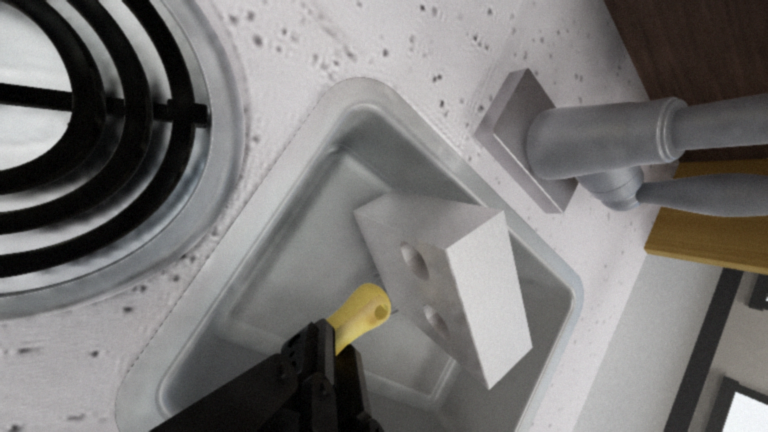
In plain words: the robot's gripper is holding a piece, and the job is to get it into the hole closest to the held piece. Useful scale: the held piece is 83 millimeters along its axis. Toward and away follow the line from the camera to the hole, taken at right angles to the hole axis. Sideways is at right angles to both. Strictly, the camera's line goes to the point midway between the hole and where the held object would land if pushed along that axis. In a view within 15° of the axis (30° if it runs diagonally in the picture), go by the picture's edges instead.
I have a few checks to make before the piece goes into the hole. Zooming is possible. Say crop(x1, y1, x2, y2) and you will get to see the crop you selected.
crop(290, 220, 460, 390)
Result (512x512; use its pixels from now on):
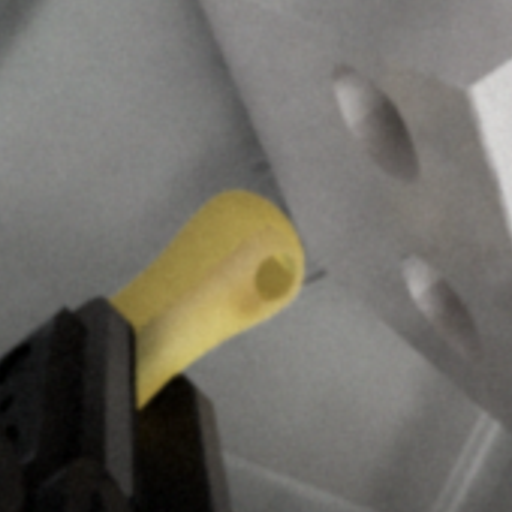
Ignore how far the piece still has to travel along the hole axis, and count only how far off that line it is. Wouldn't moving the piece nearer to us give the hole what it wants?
Yes
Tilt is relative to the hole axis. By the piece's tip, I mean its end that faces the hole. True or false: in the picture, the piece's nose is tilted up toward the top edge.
True
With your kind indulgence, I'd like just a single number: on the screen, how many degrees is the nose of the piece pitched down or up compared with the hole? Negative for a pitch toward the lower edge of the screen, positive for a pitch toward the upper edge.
+5°
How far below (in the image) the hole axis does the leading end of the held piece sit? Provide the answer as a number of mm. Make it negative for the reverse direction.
+5.2
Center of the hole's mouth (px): (374, 124)
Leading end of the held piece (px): (286, 218)
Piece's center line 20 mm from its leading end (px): (197, 292)
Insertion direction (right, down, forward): [0.81, -0.46, 0.36]
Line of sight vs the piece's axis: 82 degrees
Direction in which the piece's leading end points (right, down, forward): [0.77, -0.56, 0.30]
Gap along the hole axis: 19.6 mm
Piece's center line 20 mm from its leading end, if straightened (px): (192, 282)
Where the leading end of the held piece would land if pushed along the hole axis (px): (370, 161)
